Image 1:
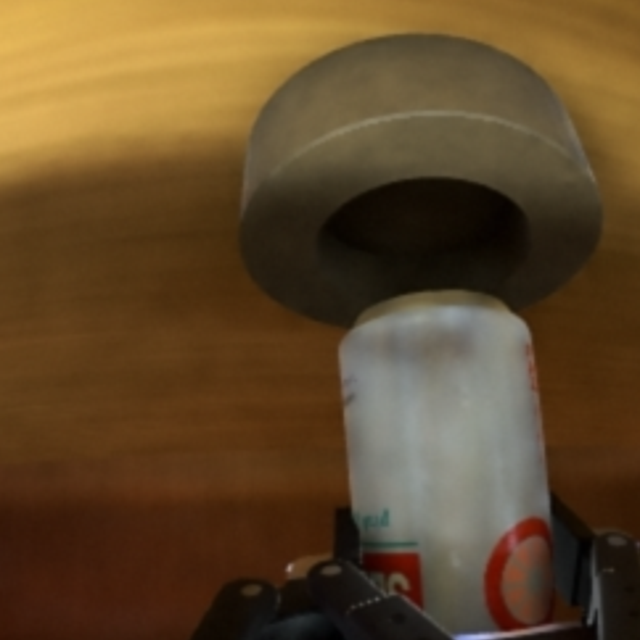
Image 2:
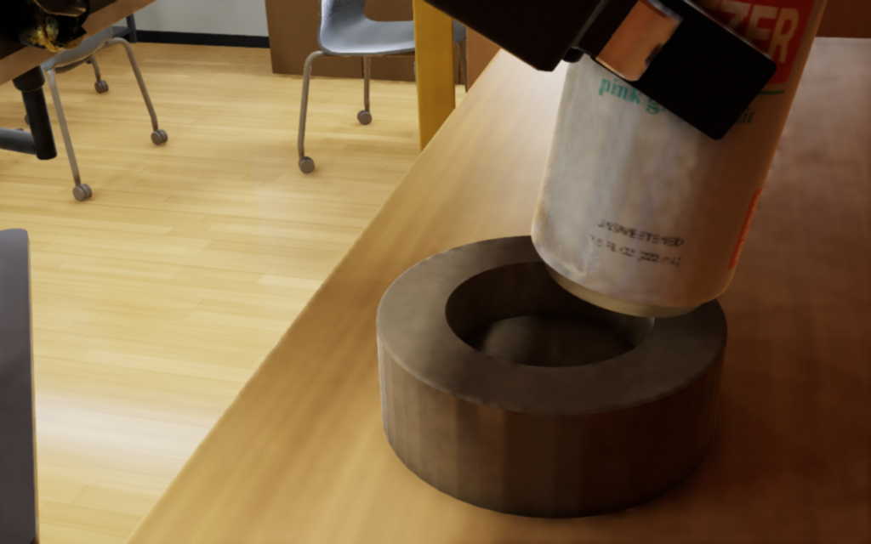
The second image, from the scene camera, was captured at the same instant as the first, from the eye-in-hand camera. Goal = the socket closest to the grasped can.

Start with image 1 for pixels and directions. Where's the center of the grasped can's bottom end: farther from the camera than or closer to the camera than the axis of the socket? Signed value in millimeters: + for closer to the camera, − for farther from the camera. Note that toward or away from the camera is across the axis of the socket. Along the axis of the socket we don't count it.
-21.2
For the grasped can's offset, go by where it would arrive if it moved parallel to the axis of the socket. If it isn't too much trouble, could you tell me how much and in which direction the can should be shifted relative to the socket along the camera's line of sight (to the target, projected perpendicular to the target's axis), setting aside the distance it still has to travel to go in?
21.2 mm toward the camera
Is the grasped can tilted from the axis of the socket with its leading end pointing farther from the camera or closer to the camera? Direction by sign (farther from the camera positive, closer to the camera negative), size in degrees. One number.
-10
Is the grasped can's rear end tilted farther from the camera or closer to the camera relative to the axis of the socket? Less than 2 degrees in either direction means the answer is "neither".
farther
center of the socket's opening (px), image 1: (424, 251)
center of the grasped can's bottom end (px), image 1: (431, 317)
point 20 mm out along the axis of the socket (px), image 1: (432, 311)
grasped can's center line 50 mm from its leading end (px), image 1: (448, 479)
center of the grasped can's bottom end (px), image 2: (622, 277)
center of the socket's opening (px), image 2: (548, 309)
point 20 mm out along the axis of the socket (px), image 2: (550, 248)
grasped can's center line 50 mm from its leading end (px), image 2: (668, 113)
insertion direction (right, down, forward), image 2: [0.03, 0.88, 0.47]
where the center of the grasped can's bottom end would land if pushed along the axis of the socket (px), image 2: (620, 306)
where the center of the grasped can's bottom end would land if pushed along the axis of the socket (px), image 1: (428, 290)
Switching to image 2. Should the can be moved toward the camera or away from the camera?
toward the camera
